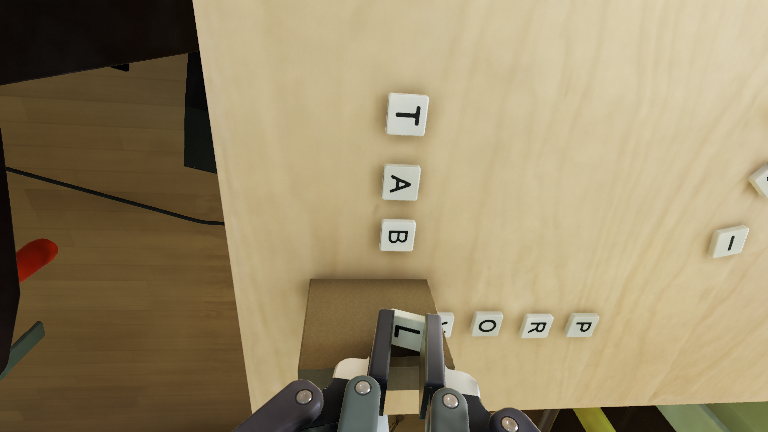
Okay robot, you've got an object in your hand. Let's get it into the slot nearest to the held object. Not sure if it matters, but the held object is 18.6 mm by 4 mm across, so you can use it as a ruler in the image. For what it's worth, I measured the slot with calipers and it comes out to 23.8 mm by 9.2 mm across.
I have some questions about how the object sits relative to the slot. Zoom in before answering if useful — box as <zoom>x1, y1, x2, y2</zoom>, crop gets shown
<zoom>360, 280, 480, 400</zoom>
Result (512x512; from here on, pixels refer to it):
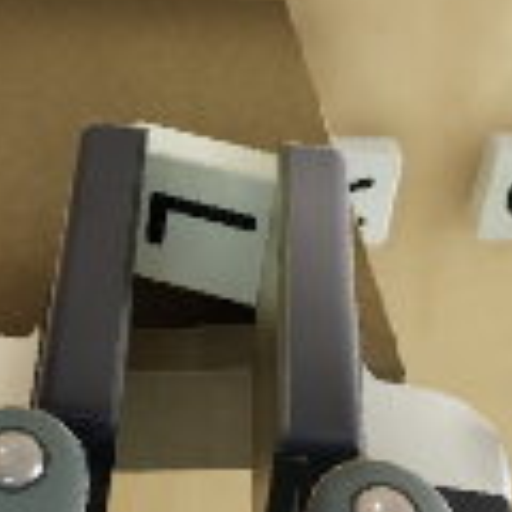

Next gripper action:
Turn the object 20° anticlockwise, as seen from its back end. Then slide it straight in.

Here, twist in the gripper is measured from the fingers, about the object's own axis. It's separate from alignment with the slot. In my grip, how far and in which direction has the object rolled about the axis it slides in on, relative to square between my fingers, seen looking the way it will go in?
9° clockwise

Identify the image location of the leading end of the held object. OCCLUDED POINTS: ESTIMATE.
(194, 278)

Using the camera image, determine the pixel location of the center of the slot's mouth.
(176, 293)

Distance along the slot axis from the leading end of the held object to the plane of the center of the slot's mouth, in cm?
0.27 cm

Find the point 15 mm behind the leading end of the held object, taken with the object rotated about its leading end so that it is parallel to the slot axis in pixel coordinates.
(210, 174)

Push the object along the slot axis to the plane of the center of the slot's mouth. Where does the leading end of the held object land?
(192, 295)
